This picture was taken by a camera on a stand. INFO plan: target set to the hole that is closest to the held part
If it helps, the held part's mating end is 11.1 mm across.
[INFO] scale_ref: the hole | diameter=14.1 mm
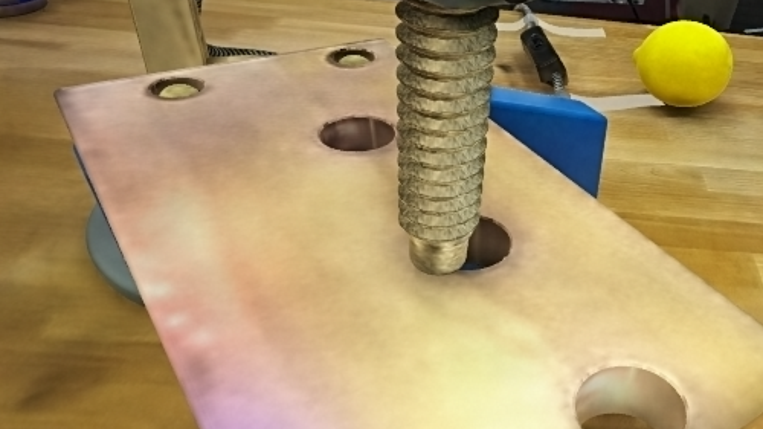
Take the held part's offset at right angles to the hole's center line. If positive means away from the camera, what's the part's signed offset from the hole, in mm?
-5.4 mm

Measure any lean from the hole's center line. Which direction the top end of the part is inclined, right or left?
It is inclined to the right.

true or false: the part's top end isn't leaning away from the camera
true

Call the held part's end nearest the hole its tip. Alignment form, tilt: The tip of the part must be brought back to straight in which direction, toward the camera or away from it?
The tip must be brought back 3° toward the camera.

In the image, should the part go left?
No

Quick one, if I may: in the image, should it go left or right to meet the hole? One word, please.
right
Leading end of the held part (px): (437, 258)
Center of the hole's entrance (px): (466, 240)
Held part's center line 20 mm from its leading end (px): (442, 145)
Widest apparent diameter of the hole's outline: 90 px
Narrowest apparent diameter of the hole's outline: 53 px
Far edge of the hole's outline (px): (464, 215)
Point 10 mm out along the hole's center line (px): (465, 187)
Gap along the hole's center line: 0.09 cm
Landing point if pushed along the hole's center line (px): (438, 263)
